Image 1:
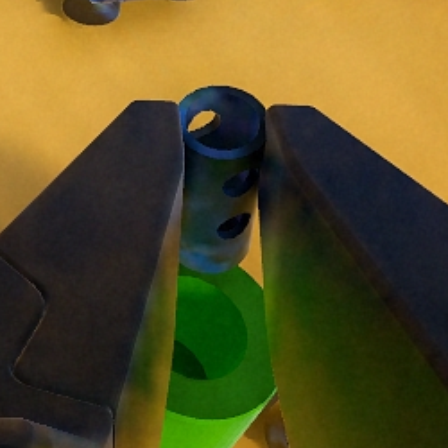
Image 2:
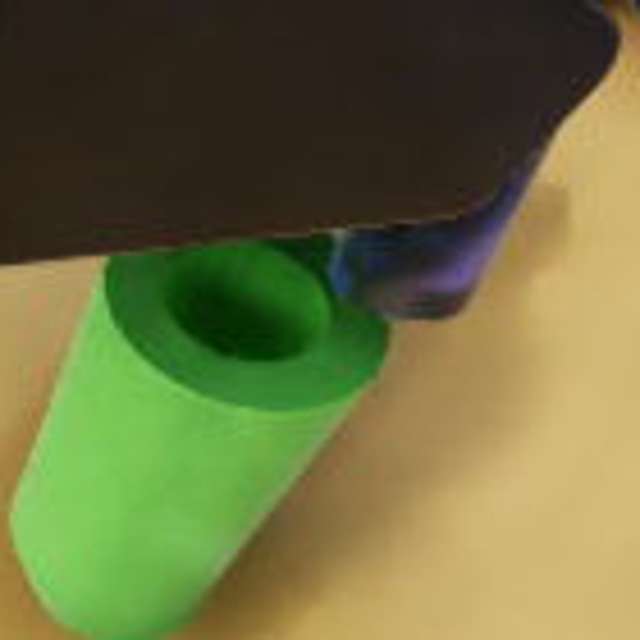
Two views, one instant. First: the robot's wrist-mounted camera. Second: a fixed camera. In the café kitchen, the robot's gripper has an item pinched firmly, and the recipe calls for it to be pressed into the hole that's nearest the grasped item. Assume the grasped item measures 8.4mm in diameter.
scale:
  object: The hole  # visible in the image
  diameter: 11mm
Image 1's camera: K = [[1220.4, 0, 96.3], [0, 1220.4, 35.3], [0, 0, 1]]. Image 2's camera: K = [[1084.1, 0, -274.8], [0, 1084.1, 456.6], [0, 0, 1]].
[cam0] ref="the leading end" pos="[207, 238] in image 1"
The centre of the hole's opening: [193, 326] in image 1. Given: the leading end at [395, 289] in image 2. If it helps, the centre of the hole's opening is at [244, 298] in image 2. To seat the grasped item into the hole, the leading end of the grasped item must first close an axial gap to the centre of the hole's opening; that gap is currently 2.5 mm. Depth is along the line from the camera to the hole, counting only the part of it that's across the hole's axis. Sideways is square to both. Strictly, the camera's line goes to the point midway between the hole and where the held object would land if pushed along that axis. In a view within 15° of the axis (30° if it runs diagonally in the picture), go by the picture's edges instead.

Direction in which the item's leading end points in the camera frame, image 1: [-0.01, 0.70, 0.72]
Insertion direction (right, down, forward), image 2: [0.03, 0.54, 0.84]
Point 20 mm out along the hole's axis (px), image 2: [383, 50]
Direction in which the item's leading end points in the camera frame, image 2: [0.03, 0.74, 0.67]
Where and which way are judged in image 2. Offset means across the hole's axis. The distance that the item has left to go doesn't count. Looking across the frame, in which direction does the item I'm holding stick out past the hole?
To the right.
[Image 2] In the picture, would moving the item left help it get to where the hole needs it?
Yes
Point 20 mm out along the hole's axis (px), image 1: [271, 204]
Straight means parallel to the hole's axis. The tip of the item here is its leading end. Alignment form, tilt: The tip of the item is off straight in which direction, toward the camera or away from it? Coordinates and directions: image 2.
The tip is off straight by 12.5° toward the camera.
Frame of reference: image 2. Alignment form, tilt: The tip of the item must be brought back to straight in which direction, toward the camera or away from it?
The tip must be brought back 12.5° away from the camera.
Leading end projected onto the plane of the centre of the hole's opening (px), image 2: [377, 313]
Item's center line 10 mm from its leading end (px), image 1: [215, 176]
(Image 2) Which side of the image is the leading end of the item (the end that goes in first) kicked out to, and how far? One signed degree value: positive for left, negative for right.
-9.4°
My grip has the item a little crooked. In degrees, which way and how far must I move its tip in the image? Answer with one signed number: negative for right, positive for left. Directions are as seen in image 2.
9.4°
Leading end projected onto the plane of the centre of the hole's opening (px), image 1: [199, 252]
